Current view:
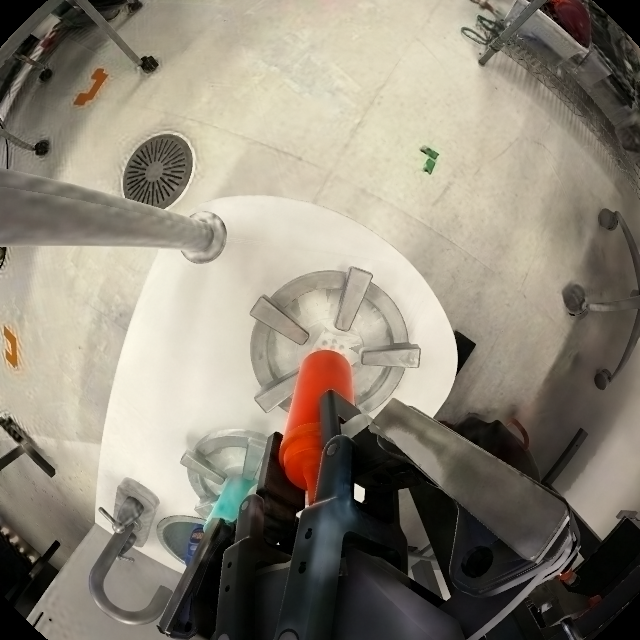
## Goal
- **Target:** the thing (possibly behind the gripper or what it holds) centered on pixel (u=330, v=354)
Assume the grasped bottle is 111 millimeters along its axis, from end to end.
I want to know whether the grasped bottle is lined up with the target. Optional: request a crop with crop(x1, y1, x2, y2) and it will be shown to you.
crop(240, 280, 440, 480)
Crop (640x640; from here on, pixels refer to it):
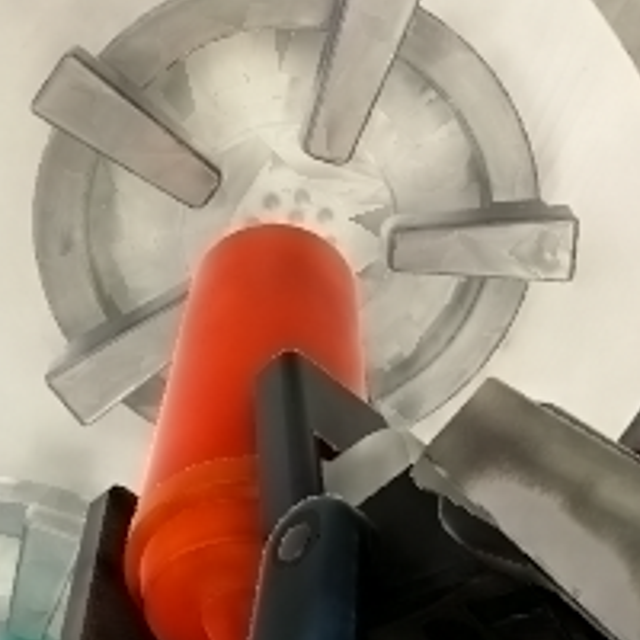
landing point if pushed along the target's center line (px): (270, 246)
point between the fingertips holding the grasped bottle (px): (236, 465)
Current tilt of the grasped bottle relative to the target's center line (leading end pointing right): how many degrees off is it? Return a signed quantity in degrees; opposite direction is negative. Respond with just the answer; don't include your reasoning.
3
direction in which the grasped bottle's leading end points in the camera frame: [0.03, -0.29, 0.96]
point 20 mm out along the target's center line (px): (293, 263)
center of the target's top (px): (289, 237)
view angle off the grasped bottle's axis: 27 deg
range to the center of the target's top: 23.3 cm
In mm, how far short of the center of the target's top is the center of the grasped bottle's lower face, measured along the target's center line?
Hard to tell from this far: about 24 to 48 mm. A closer look would settle it.
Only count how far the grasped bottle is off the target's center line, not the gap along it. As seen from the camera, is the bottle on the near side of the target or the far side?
far
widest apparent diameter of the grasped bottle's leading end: 166 px
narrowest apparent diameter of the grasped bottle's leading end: 146 px
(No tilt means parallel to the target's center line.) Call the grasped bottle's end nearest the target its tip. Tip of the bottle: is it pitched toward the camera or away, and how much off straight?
Toward, 6°
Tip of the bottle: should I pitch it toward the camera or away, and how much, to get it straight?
Away, 6°
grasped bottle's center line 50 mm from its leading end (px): (268, 432)
